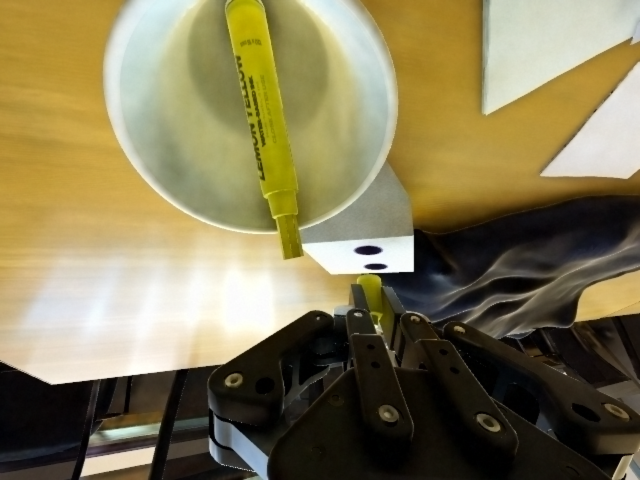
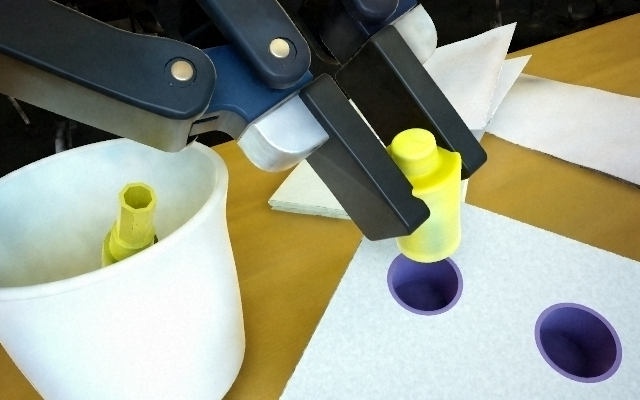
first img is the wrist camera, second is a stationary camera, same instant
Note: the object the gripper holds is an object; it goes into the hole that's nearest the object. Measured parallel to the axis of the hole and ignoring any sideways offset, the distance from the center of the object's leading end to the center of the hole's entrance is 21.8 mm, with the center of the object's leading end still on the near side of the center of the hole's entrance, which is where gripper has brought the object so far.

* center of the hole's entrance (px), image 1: (368, 250)
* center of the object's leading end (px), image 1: (369, 279)
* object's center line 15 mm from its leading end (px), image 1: (369, 300)
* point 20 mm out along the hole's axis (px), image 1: (368, 277)
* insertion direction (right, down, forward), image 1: [0.05, -0.93, 0.38]
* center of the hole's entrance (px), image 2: (424, 280)
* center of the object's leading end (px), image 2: (428, 237)
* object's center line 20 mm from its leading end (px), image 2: (419, 181)
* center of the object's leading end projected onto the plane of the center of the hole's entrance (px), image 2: (419, 276)
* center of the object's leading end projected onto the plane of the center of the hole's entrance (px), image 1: (368, 249)

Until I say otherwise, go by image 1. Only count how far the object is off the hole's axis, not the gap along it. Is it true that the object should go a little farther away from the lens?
Yes

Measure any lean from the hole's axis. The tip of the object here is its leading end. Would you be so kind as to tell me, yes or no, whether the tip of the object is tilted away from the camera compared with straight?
Yes

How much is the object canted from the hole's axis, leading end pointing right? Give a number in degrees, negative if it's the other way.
-1

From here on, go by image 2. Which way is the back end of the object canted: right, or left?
It's canted left.

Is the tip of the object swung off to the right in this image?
Yes.
